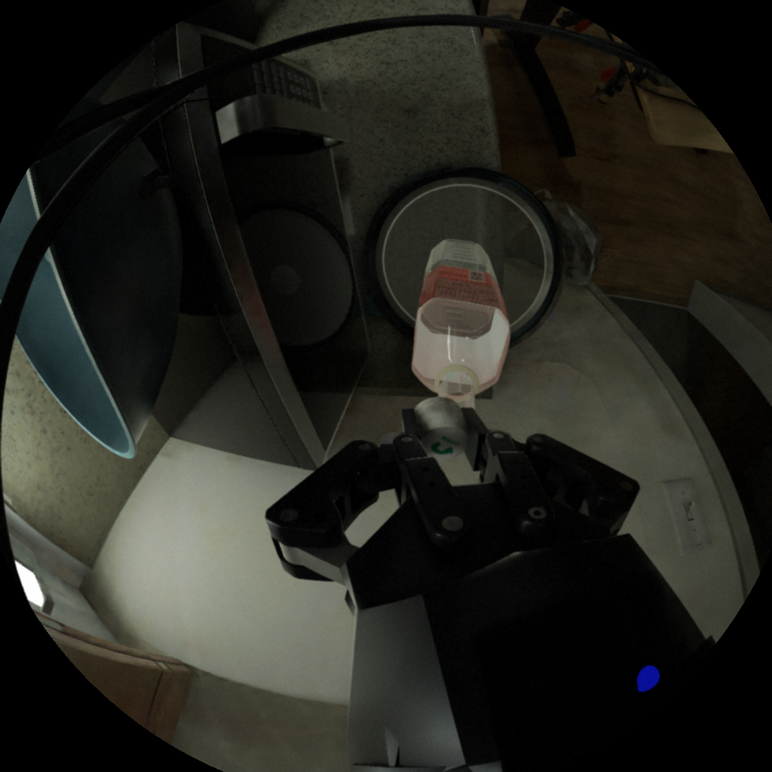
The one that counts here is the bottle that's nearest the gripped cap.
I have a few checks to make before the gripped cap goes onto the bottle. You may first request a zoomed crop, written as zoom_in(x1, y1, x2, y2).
zoom_in(380, 350, 500, 470)
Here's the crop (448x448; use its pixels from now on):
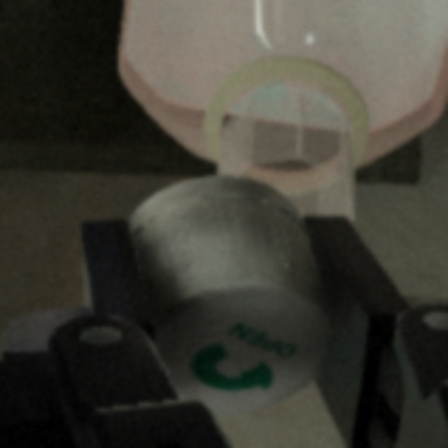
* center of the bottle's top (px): (285, 206)
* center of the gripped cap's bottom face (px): (209, 248)
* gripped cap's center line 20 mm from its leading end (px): (227, 341)
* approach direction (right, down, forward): [0.21, -0.65, 0.73]
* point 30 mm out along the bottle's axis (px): (277, 339)
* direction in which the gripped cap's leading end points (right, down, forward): [-0.01, -0.61, 0.79]
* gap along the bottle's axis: 18 mm
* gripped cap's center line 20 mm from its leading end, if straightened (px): (196, 346)
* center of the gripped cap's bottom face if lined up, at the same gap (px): (281, 283)
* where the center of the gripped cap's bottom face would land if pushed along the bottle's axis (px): (218, 171)
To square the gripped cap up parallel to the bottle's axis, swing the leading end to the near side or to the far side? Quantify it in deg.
near side, 3.2 degrees
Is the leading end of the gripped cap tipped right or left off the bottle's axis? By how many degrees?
left, 13.0 degrees
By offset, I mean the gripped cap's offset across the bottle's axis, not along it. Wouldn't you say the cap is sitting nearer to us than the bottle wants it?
Yes
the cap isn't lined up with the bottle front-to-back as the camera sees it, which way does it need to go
back, away from the camera
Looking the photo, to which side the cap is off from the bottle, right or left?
Left
